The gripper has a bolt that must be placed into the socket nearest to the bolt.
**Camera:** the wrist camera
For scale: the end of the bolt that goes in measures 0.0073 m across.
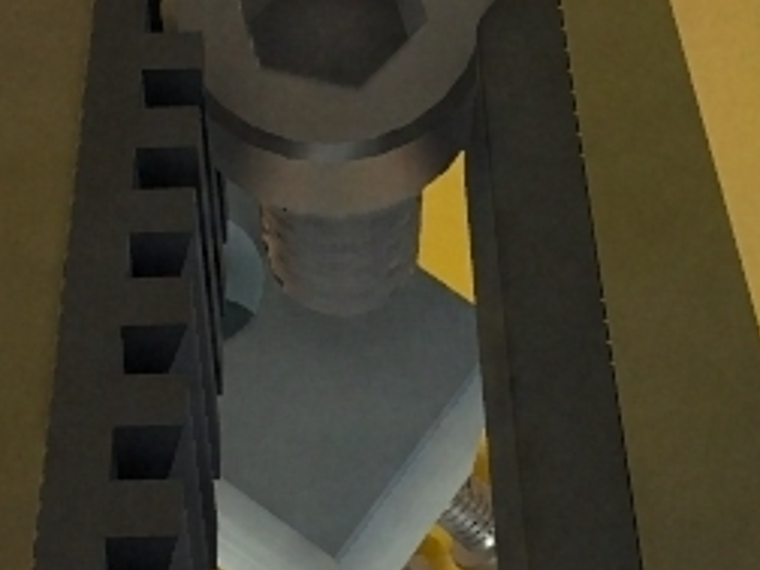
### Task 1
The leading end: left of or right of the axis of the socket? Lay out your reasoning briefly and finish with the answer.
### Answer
Leading end at (342,244), socket at (190,279)
Gap along the axis ≈ 17.0 mm
Pushed straight in, it lands at (343,338)
Its miss has a component of 143.9 px right
Scale that way ≈ 18.07 px/mm
Offset = 143.9 / 18.07 = 8.0 mm
=> right
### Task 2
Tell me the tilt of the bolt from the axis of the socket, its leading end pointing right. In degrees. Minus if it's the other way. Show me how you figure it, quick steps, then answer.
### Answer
Leading end at (342,244)
20 mm back along its center line: (334,90)
If it were straight, that would be at (341,86)
The difference has a component of 7.9 px left
At about 25.77 px/mm, that's 7.9 / 25.77 = 0.3 mm
Its rear end leans asin(0.3 / 20) = 1° that way, so its leading end points right
=> 1
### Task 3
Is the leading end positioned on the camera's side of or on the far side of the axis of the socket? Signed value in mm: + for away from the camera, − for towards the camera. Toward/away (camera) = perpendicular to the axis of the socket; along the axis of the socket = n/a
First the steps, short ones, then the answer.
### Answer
Leading end at (342,244), socket at (190,279)
Gap along the axis ≈ 17.0 mm
Pushed straight in, it lands at (343,338)
Its miss has a component of 78.1 px towards the camera
Scale that way ≈ 17.29 px/mm
Offset = 78.1 / 17.29 = 4.5 mm
=> -4.5
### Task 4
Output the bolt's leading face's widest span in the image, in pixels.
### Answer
155
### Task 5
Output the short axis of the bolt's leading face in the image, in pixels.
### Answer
147
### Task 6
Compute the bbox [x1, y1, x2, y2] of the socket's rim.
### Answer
[116, 209, 264, 350]
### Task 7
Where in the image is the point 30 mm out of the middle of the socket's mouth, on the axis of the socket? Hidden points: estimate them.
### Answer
(140,72)
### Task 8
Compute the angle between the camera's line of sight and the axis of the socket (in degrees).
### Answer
17
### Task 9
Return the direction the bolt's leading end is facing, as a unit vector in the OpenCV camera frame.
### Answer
[-0.03, 0.27, 0.96]
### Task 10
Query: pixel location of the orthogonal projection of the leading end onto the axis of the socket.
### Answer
(165,176)
